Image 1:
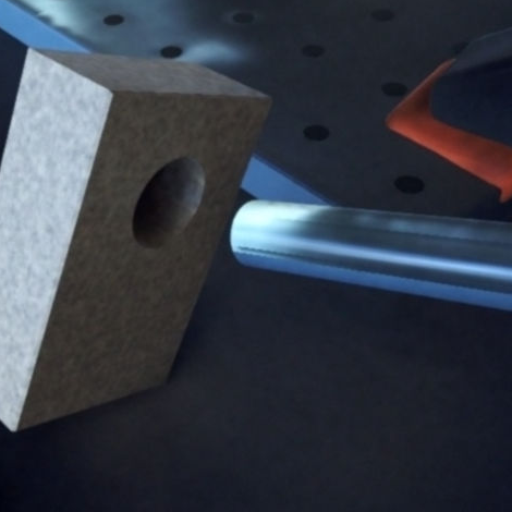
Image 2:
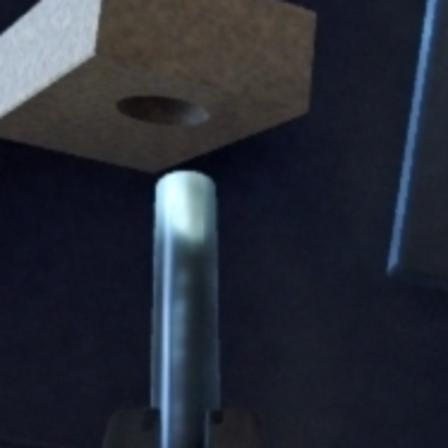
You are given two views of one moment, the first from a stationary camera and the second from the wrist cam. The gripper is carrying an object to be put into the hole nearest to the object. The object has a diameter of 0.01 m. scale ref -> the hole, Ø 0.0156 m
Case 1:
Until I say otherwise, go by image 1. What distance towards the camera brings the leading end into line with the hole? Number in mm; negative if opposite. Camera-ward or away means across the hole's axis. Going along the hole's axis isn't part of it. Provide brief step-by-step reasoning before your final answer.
Image 1: leading end at (250, 232), hole at (169, 203)
Image 2: leading end at (185, 186), hole at (162, 111)
Let g be the gap along the axis, d the offset away from image 1's camera, and s the offset downward in image 1
s ≈ -2.6 mm
In image 1 it looks 12.7 mm out along the axis: 0.83 g + 0.56 d + 0.01 s = 12.7
In image 2 it looks 5.4 mm across the axis (right is positive): 0.69 d - 0.72 s = 5.4
Solving: g = 11.9 mm, d = 5.1 mm
Answer: 5.1
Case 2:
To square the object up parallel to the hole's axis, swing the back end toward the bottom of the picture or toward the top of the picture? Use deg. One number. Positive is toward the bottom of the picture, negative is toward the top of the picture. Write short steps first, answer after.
Leading end at (250, 232)
30 mm back along its center line: (445, 258)
If it were straight, that would be at (429, 338)
The difference has a component of 75.5 px toward the top of the picture
At about 8.15 px/mm, that's 75.5 / 8.15 = 9.3 mm
Its back end leans asin(9.3 / 30) = 18° that way, so its leading end points toward the bottom of the picture
Answer: 18
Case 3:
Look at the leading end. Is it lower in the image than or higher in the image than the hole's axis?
higher
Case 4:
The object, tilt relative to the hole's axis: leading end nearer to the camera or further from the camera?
further
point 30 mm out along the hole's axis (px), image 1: (328, 301)
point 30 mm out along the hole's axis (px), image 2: (140, 289)
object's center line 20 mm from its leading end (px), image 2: (185, 292)
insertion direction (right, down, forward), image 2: [0.09, -0.96, 0.27]
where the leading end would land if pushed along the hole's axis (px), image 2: (193, 118)
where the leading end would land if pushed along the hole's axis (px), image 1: (193, 198)
